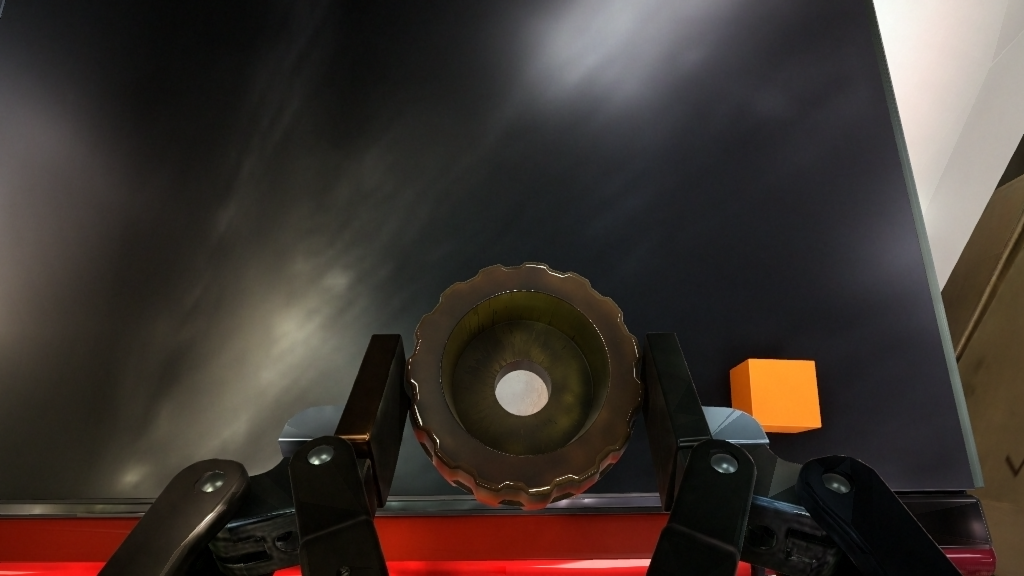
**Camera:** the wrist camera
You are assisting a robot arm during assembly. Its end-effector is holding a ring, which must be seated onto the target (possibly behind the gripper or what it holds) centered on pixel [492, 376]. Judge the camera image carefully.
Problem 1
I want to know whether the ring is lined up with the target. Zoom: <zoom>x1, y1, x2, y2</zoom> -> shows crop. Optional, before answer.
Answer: <zoom>280, 160, 660, 540</zoom>
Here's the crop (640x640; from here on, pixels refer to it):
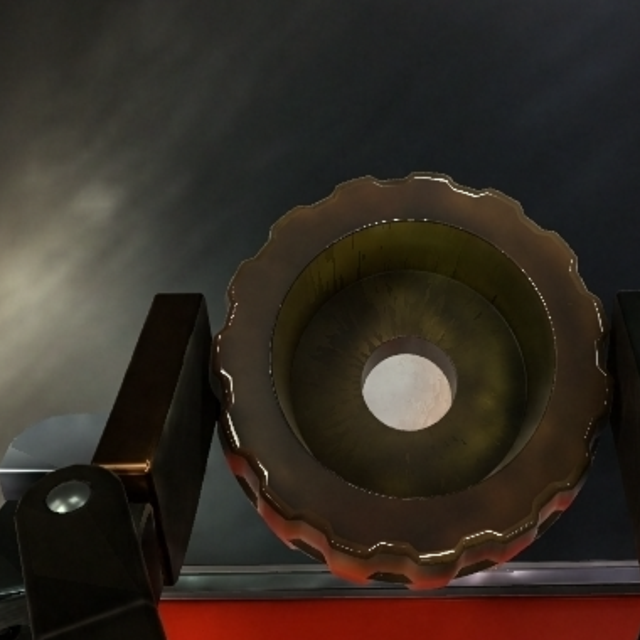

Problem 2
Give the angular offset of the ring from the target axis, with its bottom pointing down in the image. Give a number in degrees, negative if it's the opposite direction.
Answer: 5

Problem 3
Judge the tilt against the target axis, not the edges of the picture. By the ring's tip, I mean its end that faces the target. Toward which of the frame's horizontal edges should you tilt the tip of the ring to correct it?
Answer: Toward the top edge

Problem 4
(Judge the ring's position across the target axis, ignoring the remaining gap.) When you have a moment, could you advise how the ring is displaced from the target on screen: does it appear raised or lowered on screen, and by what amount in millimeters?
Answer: Lowered, 7.1 mm

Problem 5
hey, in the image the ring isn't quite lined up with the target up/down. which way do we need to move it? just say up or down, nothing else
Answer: up

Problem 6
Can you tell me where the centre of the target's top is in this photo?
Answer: (357,365)

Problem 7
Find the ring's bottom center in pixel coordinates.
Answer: (406,399)

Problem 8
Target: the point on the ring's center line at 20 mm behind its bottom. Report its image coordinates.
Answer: (410,371)

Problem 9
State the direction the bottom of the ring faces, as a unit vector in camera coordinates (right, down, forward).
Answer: [-0.02, 0.38, 0.93]

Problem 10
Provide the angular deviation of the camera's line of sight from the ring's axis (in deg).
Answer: 12

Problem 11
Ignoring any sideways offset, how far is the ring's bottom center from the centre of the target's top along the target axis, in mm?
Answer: Can't tell exactly from nearly end-on: about 0 to 19 mm. A side view would settle it.

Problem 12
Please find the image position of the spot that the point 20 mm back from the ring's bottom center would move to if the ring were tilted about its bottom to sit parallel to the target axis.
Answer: (407,383)

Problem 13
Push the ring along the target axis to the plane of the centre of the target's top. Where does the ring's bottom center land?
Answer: (406,404)
